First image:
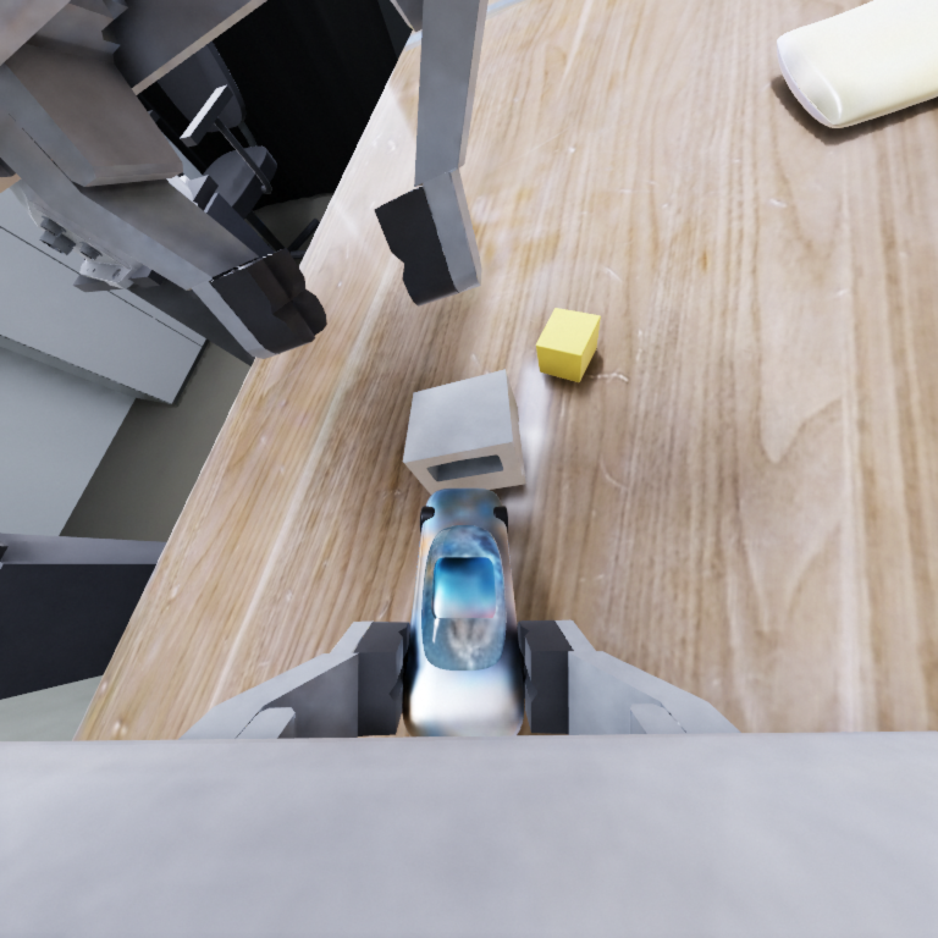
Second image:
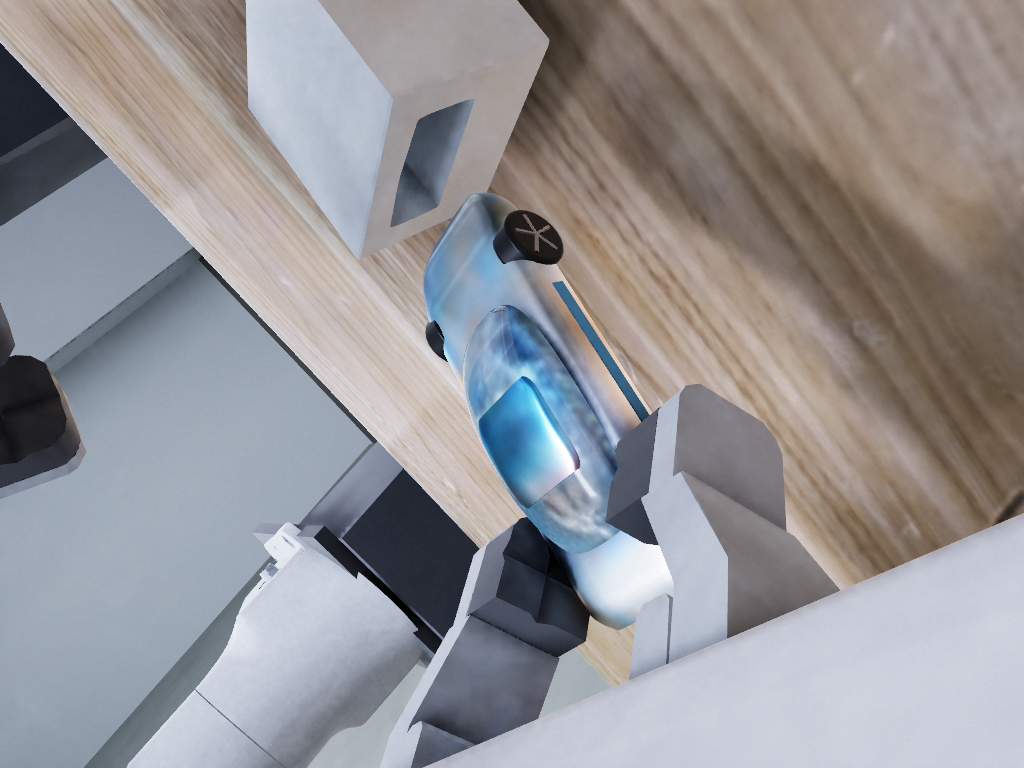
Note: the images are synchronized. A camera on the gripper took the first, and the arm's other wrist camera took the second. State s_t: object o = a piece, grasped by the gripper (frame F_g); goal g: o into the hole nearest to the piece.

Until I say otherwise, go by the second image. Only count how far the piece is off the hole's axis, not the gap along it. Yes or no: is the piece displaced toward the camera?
Yes
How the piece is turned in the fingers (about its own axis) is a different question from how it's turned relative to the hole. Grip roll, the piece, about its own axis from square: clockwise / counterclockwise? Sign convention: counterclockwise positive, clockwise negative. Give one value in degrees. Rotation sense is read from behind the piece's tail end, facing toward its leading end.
+0.3
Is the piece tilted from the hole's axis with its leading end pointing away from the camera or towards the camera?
Away
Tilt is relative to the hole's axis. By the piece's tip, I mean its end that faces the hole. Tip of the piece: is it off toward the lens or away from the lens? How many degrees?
Away from the lens, 7.4°
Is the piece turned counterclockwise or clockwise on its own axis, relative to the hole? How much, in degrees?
18.0 degrees clockwise
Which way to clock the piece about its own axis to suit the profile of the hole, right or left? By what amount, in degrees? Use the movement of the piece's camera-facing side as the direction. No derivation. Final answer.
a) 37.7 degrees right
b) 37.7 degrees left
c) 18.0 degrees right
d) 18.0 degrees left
d
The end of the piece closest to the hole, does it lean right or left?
It leans right.
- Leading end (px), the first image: [464, 488]
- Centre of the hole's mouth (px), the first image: [465, 468]
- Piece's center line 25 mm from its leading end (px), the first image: [464, 543]
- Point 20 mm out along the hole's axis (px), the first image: [464, 509]
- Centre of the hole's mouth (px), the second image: [427, 168]
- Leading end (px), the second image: [450, 224]
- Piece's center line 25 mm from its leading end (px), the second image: [515, 334]
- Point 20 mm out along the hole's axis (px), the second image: [488, 248]
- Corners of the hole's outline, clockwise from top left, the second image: [414, 119], [476, 96], [438, 207], [386, 230]
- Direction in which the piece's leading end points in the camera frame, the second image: [-0.48, -0.83, 0.28]
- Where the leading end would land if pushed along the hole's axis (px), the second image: [410, 172]
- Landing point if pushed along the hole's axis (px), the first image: [464, 462]
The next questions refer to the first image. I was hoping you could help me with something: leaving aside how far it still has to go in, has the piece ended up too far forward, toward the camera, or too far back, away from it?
forward
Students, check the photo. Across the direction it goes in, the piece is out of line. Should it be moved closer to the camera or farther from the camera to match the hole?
Farther
